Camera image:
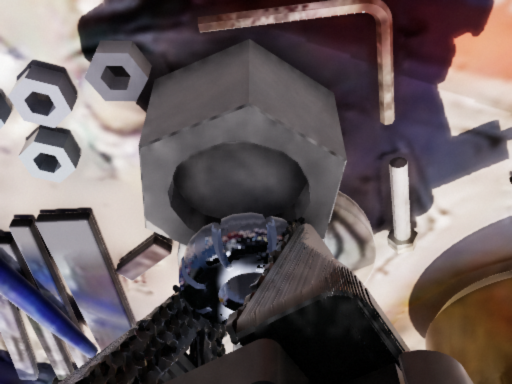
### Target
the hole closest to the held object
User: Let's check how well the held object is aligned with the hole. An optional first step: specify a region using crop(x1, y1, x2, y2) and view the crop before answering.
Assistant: crop(80, 40, 370, 330)
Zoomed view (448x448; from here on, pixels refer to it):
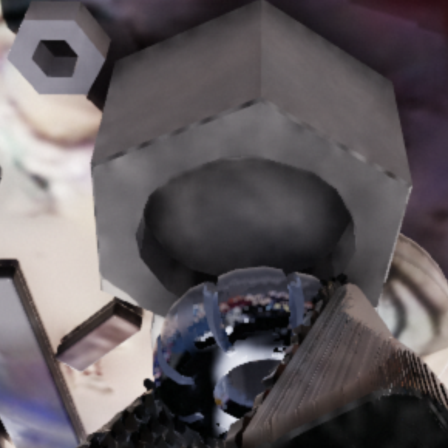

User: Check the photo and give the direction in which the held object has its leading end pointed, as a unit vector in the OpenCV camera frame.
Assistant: [-0.11, -0.65, 0.75]

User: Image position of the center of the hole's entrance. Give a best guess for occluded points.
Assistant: (246, 243)

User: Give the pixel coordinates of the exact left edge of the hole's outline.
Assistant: (135, 240)

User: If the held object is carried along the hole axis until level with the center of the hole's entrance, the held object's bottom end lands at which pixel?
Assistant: (255, 309)

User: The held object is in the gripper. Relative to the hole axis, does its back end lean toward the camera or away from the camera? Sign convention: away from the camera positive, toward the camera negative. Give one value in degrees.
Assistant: -3

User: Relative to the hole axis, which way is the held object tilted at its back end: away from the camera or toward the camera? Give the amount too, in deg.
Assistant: 3° toward

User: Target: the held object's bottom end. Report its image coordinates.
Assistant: (255, 329)

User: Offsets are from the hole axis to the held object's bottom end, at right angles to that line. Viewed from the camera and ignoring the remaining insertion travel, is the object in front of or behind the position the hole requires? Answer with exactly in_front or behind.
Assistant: behind

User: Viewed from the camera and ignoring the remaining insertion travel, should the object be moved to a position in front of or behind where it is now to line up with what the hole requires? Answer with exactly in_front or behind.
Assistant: in_front

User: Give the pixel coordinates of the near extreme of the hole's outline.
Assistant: (248, 155)

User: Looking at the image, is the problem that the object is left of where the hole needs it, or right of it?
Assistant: It's right of it.

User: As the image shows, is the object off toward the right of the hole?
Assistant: Yes

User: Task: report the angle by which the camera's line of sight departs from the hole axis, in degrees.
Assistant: 45

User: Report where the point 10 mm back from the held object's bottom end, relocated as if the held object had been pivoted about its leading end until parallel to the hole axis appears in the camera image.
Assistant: (254, 370)

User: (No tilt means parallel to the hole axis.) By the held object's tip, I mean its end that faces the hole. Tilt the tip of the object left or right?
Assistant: Right

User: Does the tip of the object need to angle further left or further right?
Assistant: Further right

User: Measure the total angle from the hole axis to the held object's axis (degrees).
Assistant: 7
